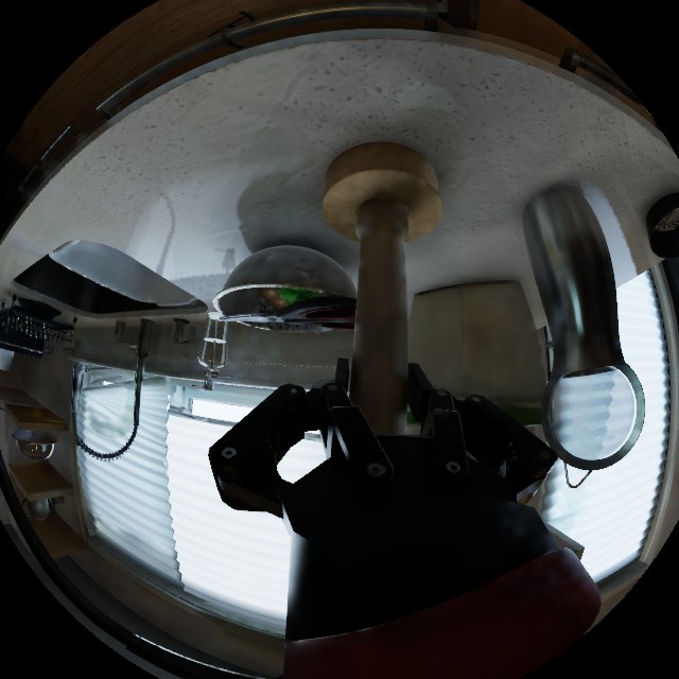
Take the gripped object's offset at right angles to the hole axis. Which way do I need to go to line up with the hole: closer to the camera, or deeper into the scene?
Deeper into the scene.
